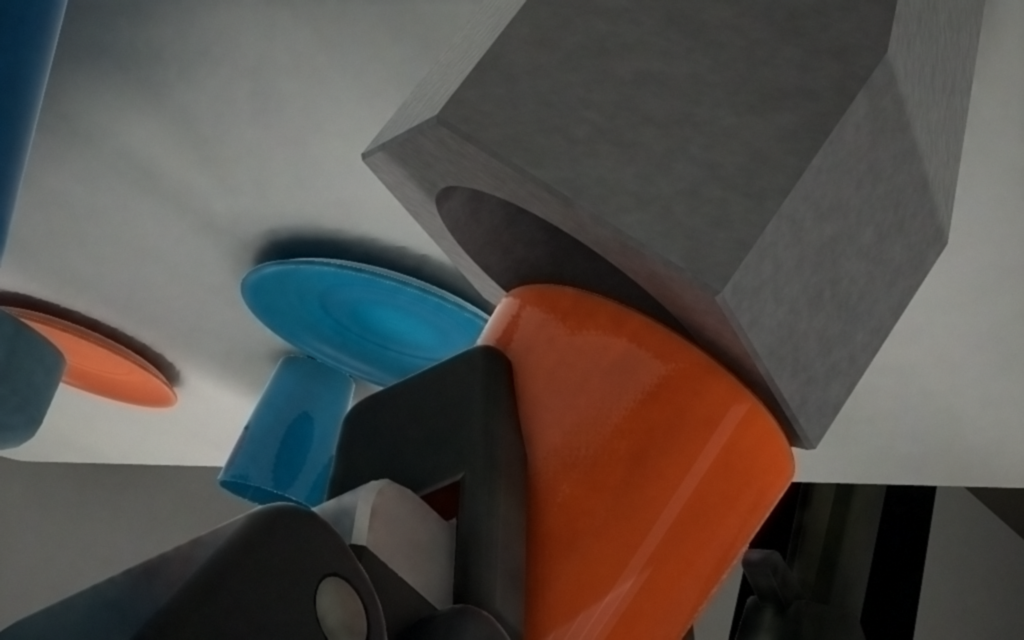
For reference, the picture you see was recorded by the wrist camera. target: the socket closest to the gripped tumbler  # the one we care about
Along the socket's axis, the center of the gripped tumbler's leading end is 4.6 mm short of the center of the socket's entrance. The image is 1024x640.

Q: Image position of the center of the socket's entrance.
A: [573, 297]

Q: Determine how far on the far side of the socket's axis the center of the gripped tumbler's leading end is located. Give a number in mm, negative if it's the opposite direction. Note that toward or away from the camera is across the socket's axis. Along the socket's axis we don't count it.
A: 2.1

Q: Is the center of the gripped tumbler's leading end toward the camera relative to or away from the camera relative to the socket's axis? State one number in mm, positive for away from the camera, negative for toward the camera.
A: 2.1

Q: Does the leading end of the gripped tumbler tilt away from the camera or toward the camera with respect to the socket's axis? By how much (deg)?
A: away, 10°

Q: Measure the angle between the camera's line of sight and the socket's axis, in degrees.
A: 75°

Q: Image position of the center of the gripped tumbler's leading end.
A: [640, 394]

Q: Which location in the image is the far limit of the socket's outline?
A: [557, 332]

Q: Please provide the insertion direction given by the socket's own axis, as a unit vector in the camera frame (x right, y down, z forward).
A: [0.58, -0.79, 0.20]

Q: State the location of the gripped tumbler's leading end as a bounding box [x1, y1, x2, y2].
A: [500, 282, 795, 495]

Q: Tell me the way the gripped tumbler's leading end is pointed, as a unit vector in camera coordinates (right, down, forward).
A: [0.54, -0.76, 0.37]

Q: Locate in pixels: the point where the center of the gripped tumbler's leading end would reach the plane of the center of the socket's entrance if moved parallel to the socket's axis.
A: [660, 364]

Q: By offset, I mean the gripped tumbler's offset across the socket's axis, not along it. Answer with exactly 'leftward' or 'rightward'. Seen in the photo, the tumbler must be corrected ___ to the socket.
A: leftward

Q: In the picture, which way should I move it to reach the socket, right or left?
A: left

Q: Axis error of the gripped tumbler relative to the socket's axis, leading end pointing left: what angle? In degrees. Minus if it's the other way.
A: 1

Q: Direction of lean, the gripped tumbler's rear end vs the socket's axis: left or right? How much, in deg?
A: right, 1°
